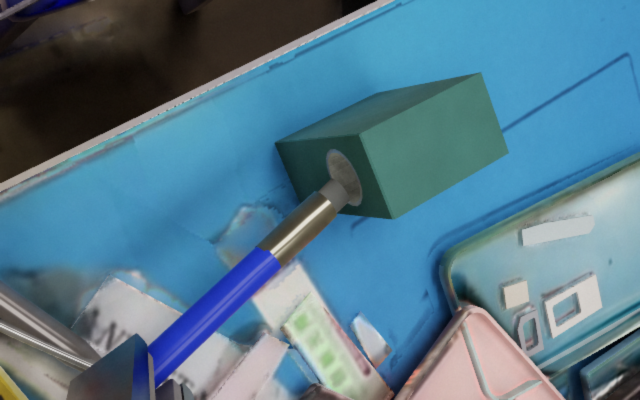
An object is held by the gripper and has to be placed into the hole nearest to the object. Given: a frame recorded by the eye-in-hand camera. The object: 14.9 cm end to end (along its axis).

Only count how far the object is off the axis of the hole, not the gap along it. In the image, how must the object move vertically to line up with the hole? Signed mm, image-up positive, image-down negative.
+2 mm
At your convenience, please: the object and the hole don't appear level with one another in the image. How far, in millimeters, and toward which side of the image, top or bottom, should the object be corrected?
Toward the top, 2 mm
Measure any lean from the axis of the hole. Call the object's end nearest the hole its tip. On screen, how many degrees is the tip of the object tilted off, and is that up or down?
14°, up
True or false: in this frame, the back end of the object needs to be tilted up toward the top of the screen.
True
